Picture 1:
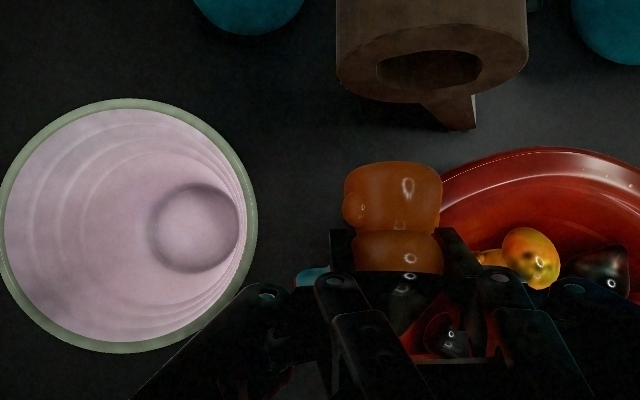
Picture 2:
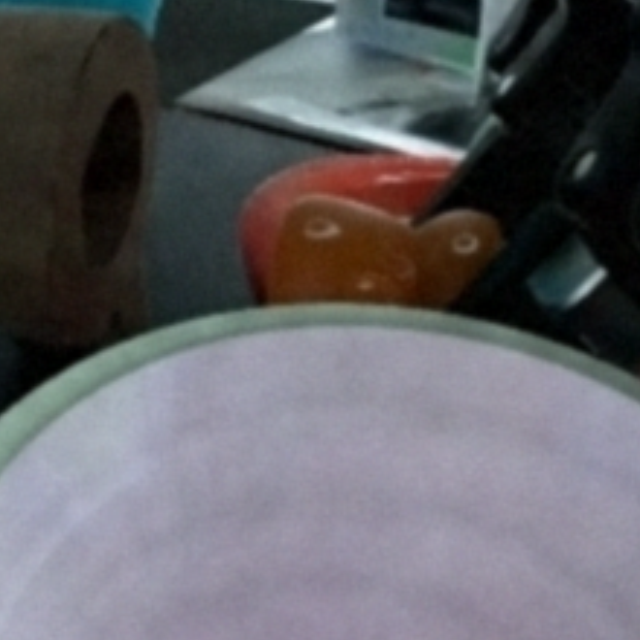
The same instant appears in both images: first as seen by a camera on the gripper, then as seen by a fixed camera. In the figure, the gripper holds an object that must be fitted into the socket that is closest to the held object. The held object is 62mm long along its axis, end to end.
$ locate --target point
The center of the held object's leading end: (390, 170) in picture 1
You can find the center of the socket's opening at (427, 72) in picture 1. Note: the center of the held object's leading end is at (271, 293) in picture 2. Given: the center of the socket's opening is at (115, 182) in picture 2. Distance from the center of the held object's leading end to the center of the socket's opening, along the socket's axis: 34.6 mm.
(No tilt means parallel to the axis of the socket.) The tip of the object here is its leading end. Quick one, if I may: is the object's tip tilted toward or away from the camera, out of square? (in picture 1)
Away
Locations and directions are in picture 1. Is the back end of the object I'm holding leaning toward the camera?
Yes.
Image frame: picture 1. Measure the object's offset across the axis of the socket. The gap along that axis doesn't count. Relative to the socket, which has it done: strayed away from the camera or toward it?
away
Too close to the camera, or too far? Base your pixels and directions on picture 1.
Too far.
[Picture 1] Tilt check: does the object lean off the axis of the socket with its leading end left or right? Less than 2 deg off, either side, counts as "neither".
neither
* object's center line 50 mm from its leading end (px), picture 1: (393, 303)
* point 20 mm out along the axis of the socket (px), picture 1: (429, 125)
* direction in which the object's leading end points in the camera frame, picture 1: [0.02, -0.97, 0.25]
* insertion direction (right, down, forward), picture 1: [0.01, -0.99, 0.13]
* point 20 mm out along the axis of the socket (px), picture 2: (213, 198)
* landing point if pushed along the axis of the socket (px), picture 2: (94, 259)
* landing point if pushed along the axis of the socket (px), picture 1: (389, 83)
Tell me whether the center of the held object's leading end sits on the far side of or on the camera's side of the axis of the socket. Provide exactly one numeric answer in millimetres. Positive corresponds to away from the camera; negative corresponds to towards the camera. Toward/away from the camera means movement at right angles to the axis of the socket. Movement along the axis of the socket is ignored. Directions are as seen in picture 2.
-5.7
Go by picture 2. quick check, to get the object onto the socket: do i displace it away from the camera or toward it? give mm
away from the camera, 5.7 mm
